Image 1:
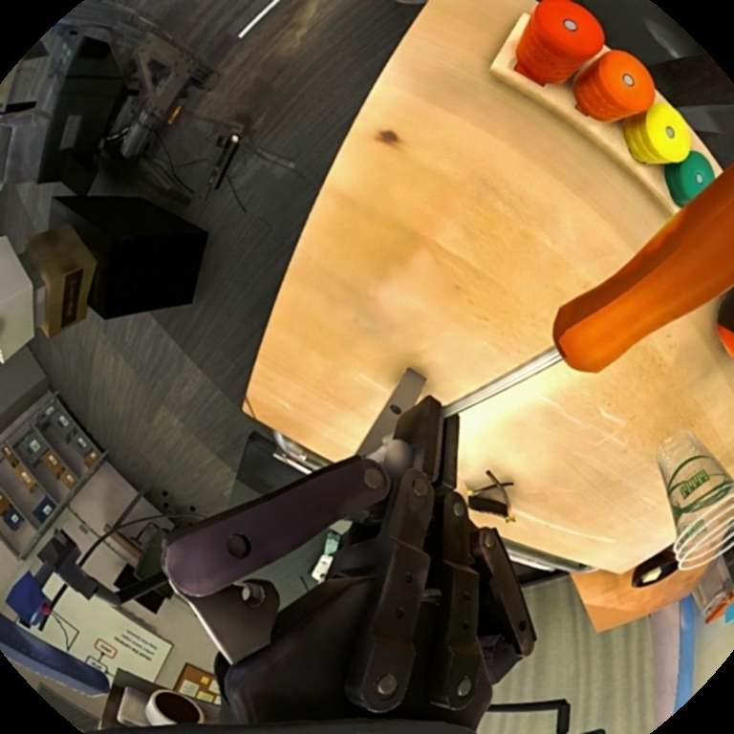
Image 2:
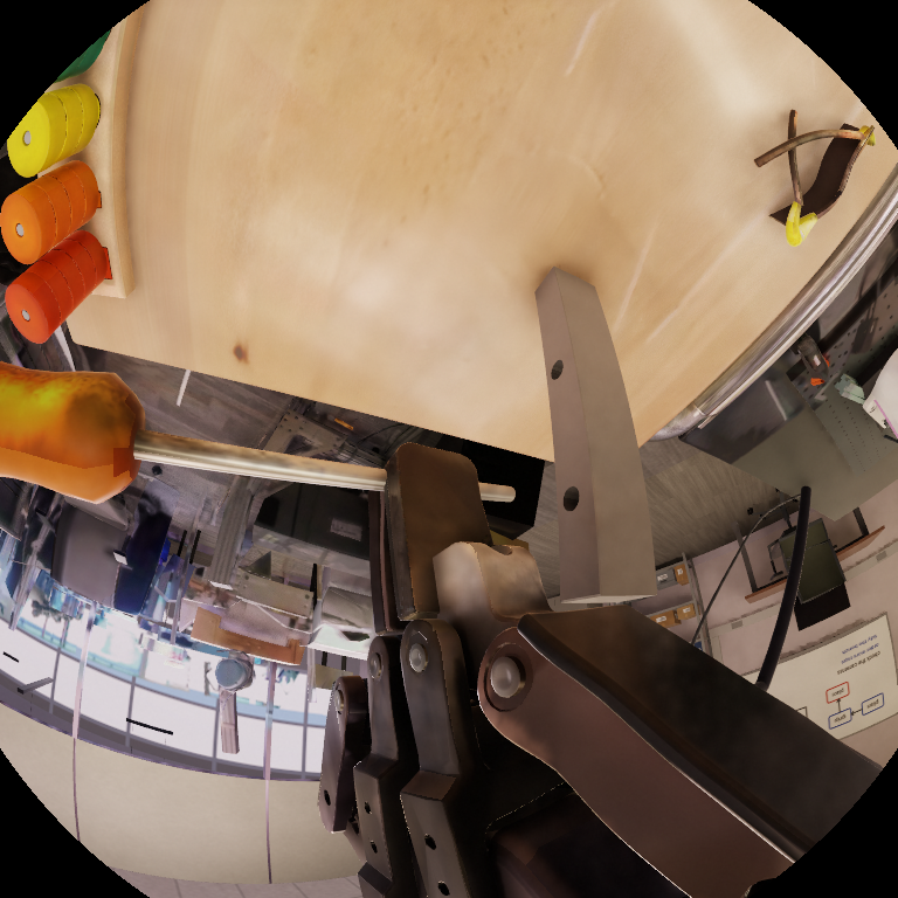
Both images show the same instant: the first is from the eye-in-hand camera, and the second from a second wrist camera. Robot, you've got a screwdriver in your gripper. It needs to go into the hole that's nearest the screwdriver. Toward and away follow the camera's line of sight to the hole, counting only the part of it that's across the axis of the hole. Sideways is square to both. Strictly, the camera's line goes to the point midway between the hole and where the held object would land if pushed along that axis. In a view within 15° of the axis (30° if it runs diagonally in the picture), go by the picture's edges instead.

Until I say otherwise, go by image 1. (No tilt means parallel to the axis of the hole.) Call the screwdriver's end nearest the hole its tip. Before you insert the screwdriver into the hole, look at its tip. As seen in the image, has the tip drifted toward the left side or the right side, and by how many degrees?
The left side, 16 degrees
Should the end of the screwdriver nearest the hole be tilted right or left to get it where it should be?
right
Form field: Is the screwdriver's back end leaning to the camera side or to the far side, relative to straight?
The back end leans 10° to the camera side.
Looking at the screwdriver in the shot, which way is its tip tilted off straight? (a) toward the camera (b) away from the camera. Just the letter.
b
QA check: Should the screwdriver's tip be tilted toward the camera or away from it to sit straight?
The tip should be tilted 10° toward the camera.
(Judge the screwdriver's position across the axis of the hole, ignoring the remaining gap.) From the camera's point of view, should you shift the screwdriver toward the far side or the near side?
The far side
